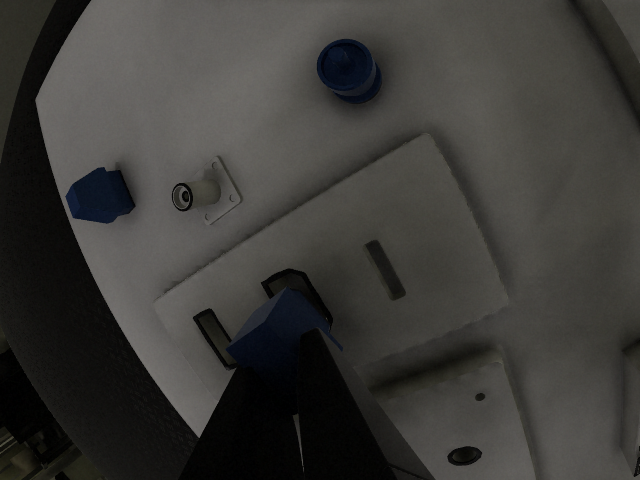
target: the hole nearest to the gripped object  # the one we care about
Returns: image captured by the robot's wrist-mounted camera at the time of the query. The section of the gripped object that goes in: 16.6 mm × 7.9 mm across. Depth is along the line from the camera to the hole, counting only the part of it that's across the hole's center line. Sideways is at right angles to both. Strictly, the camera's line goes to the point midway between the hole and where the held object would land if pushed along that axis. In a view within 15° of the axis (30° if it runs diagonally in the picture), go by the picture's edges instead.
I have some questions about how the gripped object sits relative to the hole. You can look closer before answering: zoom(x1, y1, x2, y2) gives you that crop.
zoom(230, 200, 430, 400)
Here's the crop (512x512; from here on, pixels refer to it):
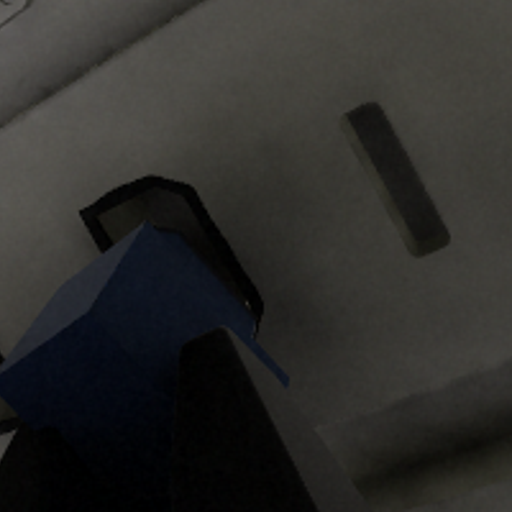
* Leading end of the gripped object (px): (191, 293)
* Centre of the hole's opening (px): (176, 271)
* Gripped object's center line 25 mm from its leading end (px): (133, 432)
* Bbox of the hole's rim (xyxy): [92, 176, 262, 357]
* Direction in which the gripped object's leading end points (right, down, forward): [0.14, -0.23, 0.96]
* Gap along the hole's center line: 5.0 mm
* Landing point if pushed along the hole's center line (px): (206, 273)
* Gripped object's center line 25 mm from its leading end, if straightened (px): (86, 427)
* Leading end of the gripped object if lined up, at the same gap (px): (159, 291)
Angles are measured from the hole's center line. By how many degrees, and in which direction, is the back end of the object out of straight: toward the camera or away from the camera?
6.1°, toward the camera
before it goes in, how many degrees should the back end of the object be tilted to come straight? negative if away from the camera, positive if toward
-6.1°
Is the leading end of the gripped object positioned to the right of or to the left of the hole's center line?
Right
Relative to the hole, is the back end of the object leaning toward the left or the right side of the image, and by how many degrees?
Toward the right side, 7.1 degrees
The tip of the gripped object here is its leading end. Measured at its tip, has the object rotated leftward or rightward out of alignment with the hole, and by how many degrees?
Leftward, 7.1°
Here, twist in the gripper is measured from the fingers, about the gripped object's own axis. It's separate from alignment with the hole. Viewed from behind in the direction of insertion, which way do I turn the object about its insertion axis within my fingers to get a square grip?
Clockwise
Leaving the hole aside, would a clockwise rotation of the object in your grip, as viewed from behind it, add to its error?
No
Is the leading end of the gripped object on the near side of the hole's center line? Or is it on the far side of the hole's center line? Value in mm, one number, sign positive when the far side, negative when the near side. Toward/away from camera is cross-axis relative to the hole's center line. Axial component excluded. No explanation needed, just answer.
-2.4
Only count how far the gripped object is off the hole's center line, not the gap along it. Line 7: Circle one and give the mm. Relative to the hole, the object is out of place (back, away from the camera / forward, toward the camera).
Forward, toward the camera, 2.4 mm
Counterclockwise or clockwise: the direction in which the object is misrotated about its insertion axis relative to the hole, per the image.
counterclockwise
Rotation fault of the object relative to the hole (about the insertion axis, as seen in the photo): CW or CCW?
CCW
